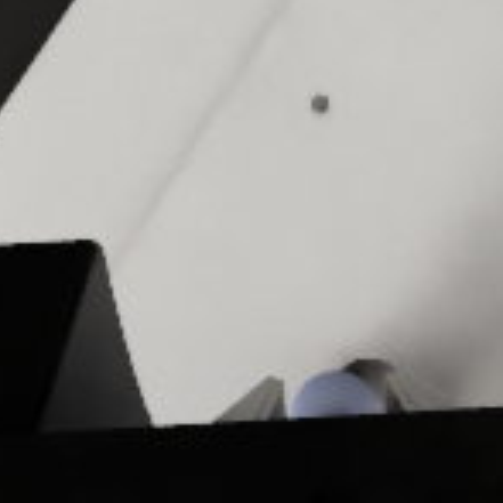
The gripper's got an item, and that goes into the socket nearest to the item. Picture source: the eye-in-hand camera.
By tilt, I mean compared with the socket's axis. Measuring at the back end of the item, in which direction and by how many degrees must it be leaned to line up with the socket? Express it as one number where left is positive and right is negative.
+18.3°
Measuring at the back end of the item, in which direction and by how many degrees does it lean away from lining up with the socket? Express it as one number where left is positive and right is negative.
-18.3°
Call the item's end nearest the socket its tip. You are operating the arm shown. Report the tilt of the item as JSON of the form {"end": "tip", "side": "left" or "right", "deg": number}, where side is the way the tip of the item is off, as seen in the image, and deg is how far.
{"end": "tip", "side": "left", "deg": 18.3}
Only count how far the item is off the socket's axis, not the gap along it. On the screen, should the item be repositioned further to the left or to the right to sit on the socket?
It should be repositioned further to the right.
